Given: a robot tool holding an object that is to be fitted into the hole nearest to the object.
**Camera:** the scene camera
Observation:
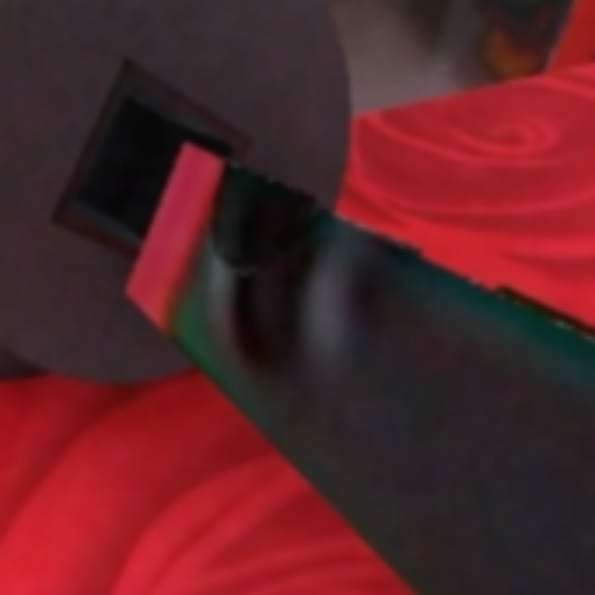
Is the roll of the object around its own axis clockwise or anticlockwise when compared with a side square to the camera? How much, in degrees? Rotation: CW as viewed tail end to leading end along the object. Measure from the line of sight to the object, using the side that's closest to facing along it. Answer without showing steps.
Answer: 13° anticlockwise
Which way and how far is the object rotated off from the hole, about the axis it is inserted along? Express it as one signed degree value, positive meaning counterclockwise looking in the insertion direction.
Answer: +7°
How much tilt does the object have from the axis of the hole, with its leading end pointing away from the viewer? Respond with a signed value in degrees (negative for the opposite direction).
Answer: 0
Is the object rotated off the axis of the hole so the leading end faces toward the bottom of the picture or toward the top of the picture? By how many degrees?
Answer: 1° up
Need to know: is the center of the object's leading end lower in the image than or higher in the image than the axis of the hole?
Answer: Lower
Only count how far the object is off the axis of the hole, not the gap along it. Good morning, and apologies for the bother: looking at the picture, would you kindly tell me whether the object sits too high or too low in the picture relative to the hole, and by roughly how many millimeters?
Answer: Too low, by 3.4 mm
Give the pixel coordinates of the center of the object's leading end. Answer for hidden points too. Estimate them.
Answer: (215, 241)
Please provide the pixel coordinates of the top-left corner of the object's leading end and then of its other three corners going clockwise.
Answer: (184, 142), (305, 192), (241, 324), (125, 291)
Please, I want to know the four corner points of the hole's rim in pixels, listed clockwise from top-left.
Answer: (131, 81), (235, 146), (172, 263), (69, 213)
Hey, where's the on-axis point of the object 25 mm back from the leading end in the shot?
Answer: (297, 298)
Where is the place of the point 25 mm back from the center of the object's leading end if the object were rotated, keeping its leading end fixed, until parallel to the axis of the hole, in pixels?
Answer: (298, 295)
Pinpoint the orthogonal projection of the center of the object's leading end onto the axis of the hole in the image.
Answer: (223, 220)
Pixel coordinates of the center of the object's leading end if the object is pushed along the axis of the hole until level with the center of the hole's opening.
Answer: (148, 198)
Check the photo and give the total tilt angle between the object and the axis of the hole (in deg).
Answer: 1
